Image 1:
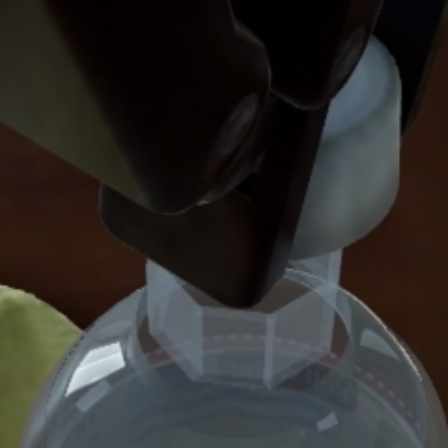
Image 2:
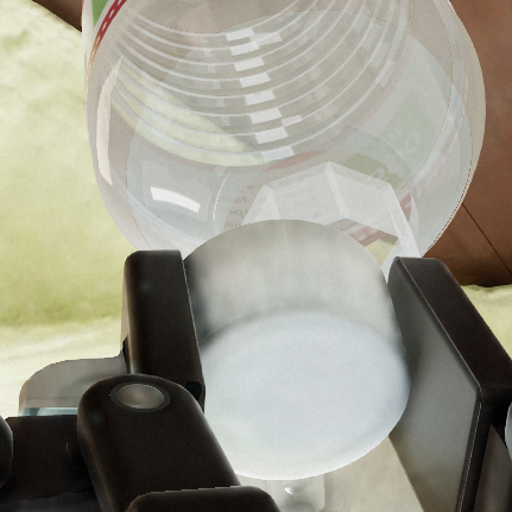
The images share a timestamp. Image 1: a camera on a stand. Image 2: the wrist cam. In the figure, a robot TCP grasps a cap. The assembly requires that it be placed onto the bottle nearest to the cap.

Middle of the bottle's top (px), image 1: [248, 247]
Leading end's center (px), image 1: [280, 178]
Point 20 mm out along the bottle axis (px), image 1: [252, 126]
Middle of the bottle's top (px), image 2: [338, 288]
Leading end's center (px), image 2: [272, 311]
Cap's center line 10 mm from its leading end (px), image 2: [283, 362]
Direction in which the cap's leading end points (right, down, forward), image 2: [-0.01, -0.58, 0.81]
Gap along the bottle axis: 3.9 mm
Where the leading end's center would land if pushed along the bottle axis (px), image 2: [268, 295]
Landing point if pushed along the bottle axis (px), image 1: [279, 200]
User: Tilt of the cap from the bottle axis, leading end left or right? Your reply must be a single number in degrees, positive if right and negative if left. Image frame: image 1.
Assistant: 4
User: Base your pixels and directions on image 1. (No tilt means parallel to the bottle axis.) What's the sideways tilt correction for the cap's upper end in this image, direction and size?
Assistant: Right, 4°
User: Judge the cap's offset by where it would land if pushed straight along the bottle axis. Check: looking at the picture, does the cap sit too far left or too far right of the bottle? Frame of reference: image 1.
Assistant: Too far right
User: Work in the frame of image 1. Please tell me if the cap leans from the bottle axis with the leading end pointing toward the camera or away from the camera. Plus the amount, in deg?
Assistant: 2 deg toward
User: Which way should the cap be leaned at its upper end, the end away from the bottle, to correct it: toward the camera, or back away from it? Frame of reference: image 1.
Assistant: Toward the camera
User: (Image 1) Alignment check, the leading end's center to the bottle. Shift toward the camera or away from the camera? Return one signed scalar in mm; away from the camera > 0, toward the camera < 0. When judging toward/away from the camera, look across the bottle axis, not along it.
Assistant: -8.5
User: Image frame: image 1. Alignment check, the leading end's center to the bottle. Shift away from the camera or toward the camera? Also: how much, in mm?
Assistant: 8.5 mm toward
